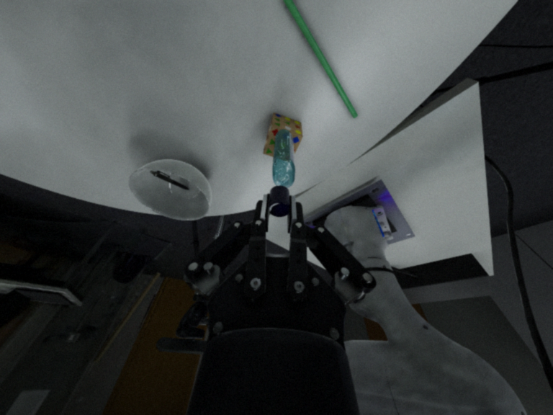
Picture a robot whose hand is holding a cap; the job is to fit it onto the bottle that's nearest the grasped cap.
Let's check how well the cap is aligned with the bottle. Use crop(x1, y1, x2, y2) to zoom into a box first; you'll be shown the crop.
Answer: crop(230, 120, 330, 220)
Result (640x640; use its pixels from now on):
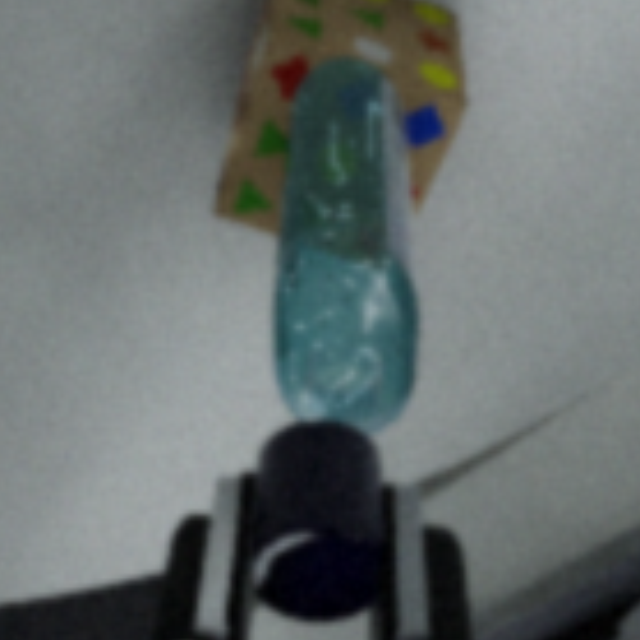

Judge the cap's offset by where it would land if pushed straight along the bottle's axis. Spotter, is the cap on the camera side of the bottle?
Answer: Yes

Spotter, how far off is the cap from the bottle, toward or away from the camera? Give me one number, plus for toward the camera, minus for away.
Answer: +7.8 mm

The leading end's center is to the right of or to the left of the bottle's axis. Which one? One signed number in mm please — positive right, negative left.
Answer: -4.2

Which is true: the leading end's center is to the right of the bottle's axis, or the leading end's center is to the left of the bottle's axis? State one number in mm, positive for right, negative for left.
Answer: -4.2

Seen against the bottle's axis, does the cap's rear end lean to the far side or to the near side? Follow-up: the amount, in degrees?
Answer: 2° to the near side

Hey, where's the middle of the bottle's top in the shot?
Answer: (342, 361)

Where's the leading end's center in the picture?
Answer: (319, 467)

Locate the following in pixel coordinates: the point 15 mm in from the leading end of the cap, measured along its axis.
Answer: (319, 528)

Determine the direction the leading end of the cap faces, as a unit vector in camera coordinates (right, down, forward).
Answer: [0.01, -0.74, 0.68]

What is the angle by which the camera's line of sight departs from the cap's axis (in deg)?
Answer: 42

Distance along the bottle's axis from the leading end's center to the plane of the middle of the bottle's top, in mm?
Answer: 39.3 mm

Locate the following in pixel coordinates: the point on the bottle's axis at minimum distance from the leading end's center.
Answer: (342, 498)

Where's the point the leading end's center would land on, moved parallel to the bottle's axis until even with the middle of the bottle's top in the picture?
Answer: (322, 330)
